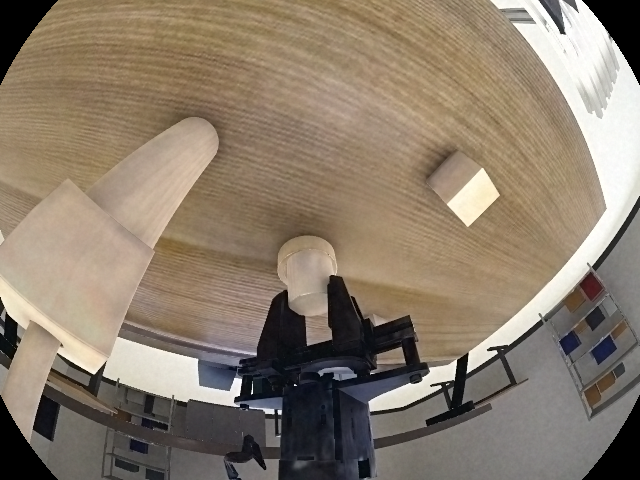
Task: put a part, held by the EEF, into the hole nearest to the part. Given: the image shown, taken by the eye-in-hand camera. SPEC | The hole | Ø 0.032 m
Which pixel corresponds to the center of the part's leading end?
(309, 263)
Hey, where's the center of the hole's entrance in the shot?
(307, 271)
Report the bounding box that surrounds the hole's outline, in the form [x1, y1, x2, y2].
[283, 254, 330, 286]
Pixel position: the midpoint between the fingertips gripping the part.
(315, 293)
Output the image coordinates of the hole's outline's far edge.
(308, 286)
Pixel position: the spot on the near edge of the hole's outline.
(306, 254)
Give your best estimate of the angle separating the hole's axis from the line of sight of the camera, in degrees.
47°
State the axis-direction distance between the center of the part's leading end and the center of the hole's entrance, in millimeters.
3.2 mm
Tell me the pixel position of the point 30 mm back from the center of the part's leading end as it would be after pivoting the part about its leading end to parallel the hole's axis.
(312, 300)
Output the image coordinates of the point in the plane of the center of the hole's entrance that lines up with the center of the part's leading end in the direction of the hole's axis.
(308, 260)
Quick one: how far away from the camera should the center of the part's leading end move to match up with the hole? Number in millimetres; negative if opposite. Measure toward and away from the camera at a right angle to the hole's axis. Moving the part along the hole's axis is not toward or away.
11.1
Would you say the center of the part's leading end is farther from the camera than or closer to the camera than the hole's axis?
Closer
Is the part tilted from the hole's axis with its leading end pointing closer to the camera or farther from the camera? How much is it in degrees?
Closer, 8°
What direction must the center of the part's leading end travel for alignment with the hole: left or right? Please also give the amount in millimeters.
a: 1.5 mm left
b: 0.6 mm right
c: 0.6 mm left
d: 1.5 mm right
a
